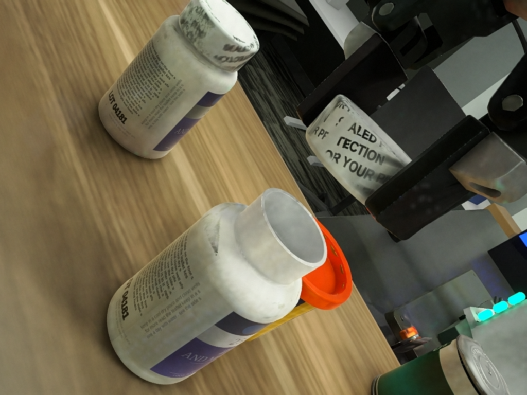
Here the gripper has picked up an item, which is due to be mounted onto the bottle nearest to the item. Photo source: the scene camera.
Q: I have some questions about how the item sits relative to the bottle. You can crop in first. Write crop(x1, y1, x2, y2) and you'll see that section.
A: crop(250, 70, 470, 290)
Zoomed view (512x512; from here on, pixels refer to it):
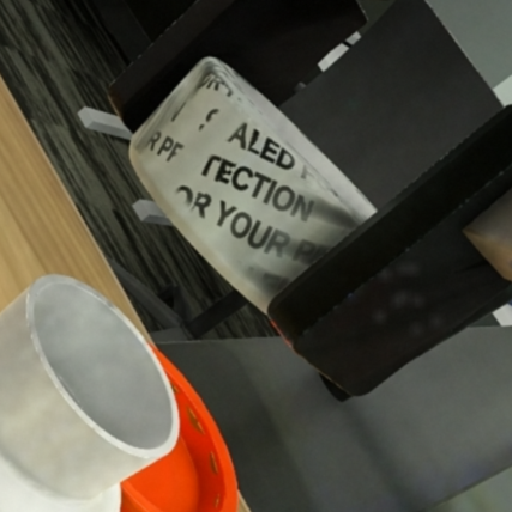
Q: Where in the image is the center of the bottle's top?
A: (106, 362)
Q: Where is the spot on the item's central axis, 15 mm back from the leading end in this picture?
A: (302, 166)
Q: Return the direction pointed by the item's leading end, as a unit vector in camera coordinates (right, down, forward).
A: [-0.67, 0.68, 0.31]
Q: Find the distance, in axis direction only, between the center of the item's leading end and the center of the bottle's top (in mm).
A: 23 mm
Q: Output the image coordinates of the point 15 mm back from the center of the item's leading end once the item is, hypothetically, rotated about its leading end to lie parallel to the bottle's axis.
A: (309, 177)
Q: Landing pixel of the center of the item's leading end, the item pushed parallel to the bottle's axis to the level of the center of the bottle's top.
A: (106, 331)
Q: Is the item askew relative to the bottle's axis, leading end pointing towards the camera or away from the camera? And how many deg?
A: Towards, 9.0 degrees
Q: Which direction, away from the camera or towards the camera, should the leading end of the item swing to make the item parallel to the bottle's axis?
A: Away
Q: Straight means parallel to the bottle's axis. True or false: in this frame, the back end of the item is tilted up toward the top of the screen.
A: True
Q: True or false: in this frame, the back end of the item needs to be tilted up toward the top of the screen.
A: False
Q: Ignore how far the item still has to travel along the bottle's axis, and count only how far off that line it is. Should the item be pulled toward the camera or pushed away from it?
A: pulled
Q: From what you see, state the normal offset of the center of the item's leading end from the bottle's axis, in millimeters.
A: 7 mm
